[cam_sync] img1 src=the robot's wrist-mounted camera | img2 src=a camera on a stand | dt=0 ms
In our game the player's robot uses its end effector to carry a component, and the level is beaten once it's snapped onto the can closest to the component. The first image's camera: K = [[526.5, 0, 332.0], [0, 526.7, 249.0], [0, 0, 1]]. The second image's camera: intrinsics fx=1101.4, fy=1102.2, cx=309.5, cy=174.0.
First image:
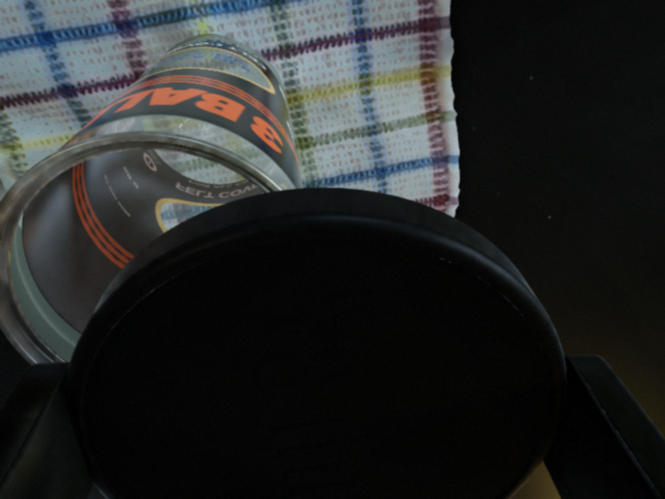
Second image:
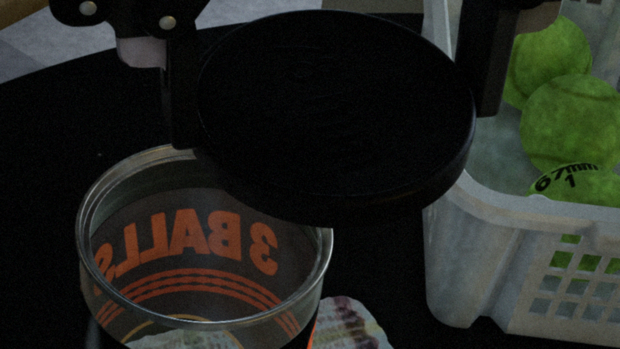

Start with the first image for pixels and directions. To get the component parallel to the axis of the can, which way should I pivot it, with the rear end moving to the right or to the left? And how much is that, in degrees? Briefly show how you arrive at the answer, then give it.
Leading end at (320, 394)
10 mm back along its center line: (322, 441)
If it were straight, that would be at (326, 439)
The difference has a component of 3.7 px to the left
At about 6.22 px/mm, that's 3.7 / 6.22 = 0.6 mm
Its rear end leans asin(0.6 / 10) = 3° that way, so its leading end points to the right
Answer: 3 degrees right
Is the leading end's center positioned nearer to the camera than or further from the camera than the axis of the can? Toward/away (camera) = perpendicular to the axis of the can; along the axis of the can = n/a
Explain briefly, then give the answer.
The first image: leading end at (320, 394), can at (162, 295)
The second image: leading end at (329, 121), can at (206, 225)
Let g be the gap along the axis, d the offset away from the first image's camera, and s the offset to the right in the first image
s ≈ 32.2 mm
In the first image it looks 10.2 mm out along the axis: 0.56 g + 0.81 d - 0.19 s = 10.2
In the second image it looks 31.1 mm out along the axis: 0.7 g - 0.71 d + 0.05 s = 31.1
Solving: g = 36.8 mm, d = -5.3 mm
Answer: Nearer
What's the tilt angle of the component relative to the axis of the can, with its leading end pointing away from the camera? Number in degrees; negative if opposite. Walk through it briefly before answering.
Leading end at (320, 394)
10 mm back along its center line: (322, 441)
If it were straight, that would be at (326, 439)
The difference has a component of 2.6 px further from the camera
At about 4.62 px/mm, that's 2.6 / 4.62 = 0.6 mm
Its rear end leans asin(0.6 / 10) = 3° that way, so its leading end points nearer to the camera
Answer: -3
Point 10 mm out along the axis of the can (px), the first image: (154, 320)
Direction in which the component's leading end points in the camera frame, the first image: [-0.06, -0.51, 0.86]
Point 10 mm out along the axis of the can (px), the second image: (208, 200)
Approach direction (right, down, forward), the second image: [-0.12, 0.73, 0.67]
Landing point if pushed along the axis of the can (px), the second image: (313, 215)
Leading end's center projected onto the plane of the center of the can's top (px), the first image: (304, 284)
